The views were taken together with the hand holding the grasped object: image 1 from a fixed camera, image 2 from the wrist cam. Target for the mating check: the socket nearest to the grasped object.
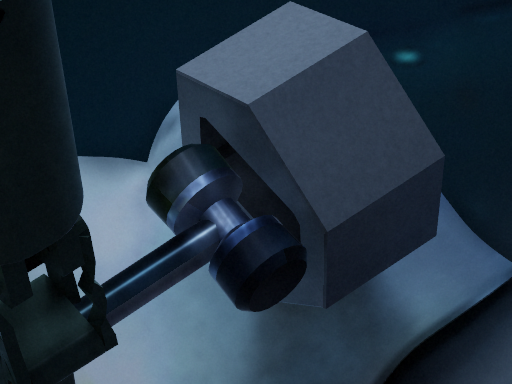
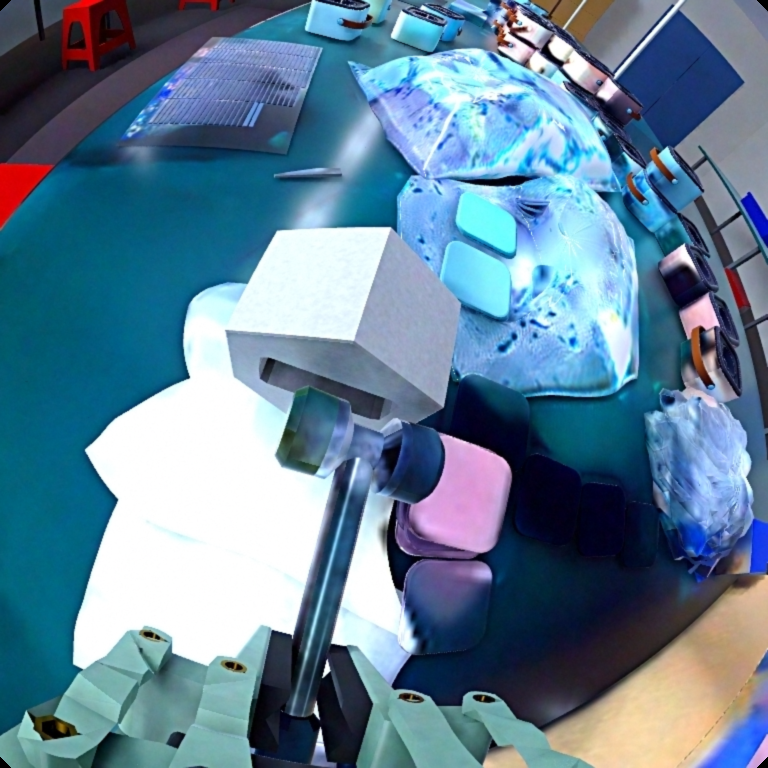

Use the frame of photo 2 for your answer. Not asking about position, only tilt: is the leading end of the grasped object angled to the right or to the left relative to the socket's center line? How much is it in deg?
0 degrees
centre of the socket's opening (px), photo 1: (249, 190)
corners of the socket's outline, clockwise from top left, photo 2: (259, 353), (402, 404), (378, 421), (258, 380)
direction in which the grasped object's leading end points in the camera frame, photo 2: [0.23, -0.90, 0.37]

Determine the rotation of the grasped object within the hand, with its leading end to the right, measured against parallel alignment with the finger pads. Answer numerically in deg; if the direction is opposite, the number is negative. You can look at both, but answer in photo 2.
0
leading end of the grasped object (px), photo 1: (261, 203)
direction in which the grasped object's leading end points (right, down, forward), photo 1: [0.79, -0.52, 0.32]

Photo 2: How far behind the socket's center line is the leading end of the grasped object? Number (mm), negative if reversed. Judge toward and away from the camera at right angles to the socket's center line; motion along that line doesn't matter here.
-15.4
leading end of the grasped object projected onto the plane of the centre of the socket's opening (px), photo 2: (374, 392)

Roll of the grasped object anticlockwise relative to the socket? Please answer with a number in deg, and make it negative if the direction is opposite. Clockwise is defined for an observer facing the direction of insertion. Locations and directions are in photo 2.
-3
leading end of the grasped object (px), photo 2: (370, 409)
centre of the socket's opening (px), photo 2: (324, 391)
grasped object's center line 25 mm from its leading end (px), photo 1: (201, 242)

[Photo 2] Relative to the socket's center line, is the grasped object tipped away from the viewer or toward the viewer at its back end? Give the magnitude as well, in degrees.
1 degree away
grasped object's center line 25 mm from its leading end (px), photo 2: (353, 474)
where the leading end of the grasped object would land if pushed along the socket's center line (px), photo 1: (278, 192)
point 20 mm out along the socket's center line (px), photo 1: (203, 219)
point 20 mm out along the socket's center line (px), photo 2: (310, 436)

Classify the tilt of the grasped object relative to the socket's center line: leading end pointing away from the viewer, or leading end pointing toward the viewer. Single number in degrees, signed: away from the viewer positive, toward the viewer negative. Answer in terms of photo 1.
-1
